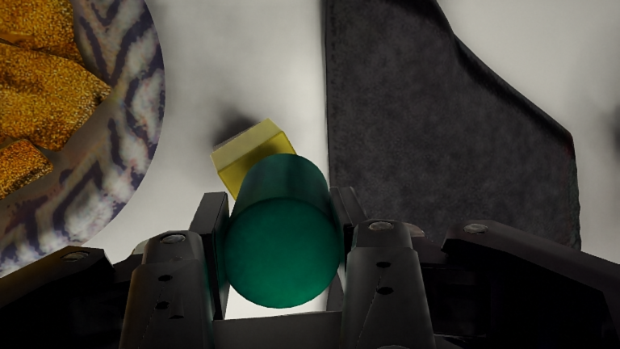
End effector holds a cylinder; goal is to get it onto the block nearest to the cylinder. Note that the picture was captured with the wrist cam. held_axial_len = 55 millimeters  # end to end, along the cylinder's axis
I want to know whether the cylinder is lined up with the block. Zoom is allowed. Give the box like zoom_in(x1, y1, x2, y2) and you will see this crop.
zoom_in(160, 0, 470, 310)
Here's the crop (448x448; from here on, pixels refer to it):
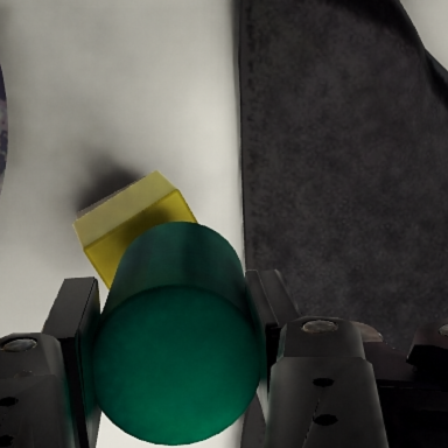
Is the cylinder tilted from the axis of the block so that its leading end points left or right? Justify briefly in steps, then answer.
Leading end at (179, 282)
50 mm back along its center line: (179, 362)
If it were straight, that would be at (247, 361)
The difference has a component of 65.8 px left
At about 5.29 px/mm, that's 65.8 / 5.29 = 12.4 mm
Its back end leans asin(12.4 / 50) = 14° that way, so its leading end points right
Final answer: right
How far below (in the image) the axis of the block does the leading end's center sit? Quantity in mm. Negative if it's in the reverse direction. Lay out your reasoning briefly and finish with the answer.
Leading end at (179, 282), block at (158, 263)
Gap along the axis ≈ 22.9 mm
Pushed straight on, it lands at (158, 257)
Its miss has a component of 6.0 px up in the image
Scale that way ≈ 3.62 px/mm
Offset = 6.0 / 3.62 = 1.7 mm
Final answer: -1.7
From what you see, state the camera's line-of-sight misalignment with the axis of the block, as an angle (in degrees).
20 degrees
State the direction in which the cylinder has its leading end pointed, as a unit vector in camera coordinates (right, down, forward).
[-0.04, -0.25, 0.97]
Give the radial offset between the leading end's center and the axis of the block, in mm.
1.7 mm
